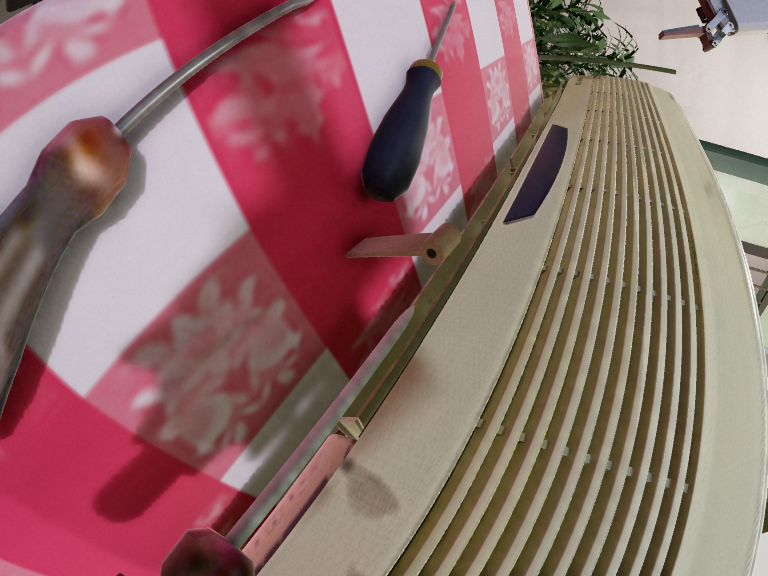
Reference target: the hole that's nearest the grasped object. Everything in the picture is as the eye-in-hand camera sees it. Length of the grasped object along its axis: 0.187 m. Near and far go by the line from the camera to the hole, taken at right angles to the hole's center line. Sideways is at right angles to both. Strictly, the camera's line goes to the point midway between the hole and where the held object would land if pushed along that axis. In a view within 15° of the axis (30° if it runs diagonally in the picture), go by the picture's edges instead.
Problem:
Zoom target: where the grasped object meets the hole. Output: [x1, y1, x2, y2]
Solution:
[350, 220, 500, 370]
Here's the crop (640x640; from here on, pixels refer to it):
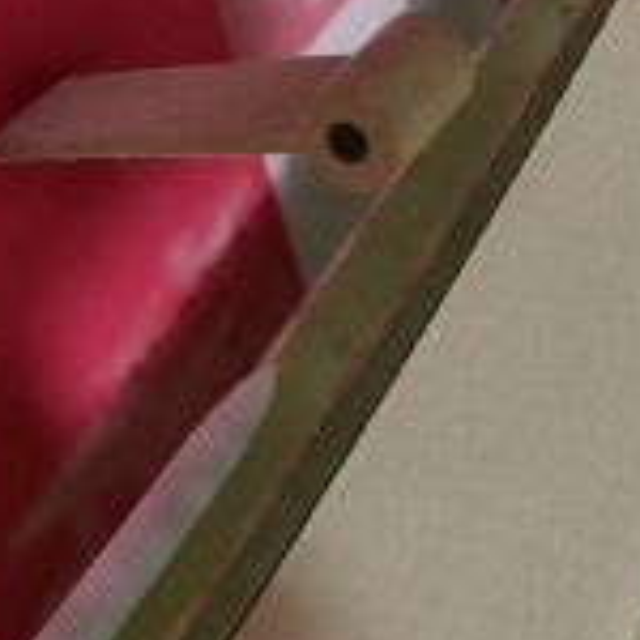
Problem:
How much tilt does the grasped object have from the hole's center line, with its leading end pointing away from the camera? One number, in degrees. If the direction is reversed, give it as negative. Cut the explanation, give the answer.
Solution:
6
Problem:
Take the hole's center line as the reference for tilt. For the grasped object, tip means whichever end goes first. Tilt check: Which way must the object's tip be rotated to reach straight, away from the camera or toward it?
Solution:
The tip must be rotated 6° toward the camera.
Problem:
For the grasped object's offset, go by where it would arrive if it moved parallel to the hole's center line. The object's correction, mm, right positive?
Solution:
-9 mm
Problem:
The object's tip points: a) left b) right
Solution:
a
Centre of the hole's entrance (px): (347, 142)
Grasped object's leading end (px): (273, 367)
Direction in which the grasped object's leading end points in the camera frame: [0.47, -0.53, 0.70]
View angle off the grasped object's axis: 45 deg
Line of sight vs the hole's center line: 43 deg
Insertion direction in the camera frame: [0.56, -0.56, 0.61]
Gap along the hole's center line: 33 mm
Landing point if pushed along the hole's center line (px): (429, 183)
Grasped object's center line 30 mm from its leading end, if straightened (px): (81, 588)
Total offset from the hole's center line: 10 mm
